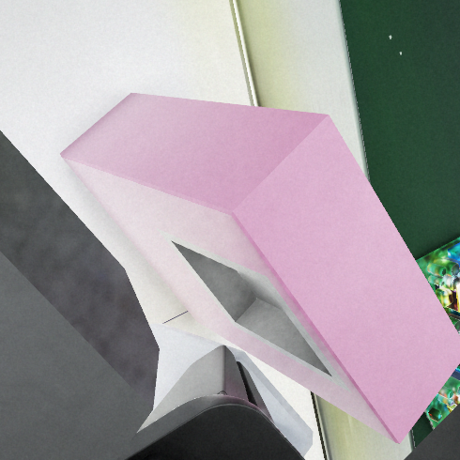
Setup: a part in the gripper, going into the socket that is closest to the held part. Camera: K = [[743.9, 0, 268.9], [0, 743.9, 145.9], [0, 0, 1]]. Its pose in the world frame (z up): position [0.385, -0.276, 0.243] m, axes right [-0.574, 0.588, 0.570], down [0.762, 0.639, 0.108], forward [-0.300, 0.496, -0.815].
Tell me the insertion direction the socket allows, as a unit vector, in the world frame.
[-0.99, 0.16, 0.00]

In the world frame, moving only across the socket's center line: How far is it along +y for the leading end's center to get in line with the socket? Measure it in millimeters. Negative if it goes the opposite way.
-13.8

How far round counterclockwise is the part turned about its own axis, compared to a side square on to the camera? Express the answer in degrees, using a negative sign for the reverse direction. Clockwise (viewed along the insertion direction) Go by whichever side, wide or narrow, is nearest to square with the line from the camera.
-31
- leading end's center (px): (232, 373)

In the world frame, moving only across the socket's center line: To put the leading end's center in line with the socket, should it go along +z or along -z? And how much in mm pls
+z, 2.4 mm

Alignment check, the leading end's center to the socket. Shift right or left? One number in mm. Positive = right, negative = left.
-9.6

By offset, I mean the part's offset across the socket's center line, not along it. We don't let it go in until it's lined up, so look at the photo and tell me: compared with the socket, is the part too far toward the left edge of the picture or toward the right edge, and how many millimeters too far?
Toward the right edge, 9.6 mm

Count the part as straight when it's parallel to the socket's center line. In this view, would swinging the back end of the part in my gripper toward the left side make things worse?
No

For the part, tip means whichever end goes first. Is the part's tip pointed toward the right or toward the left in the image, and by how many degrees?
Toward the left, 3°

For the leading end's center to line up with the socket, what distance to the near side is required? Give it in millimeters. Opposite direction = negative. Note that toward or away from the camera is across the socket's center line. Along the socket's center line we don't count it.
+10.4

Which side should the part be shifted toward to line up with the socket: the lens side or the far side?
the lens side
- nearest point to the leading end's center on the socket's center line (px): (210, 344)
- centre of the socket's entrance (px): (247, 305)
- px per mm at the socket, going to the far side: 0.8
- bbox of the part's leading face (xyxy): [158, 319, 316, 434]
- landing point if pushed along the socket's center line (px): (266, 334)
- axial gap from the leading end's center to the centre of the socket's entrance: 14.8 mm

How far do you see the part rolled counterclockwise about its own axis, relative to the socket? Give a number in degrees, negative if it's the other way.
+7

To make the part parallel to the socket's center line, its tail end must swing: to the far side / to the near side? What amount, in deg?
far side, 4°

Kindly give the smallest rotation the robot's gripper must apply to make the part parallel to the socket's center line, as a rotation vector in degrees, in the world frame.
[1, 5, 0]
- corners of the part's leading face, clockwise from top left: (158, 319), (240, 347), (316, 434), (225, 393)
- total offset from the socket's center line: 14.1 mm
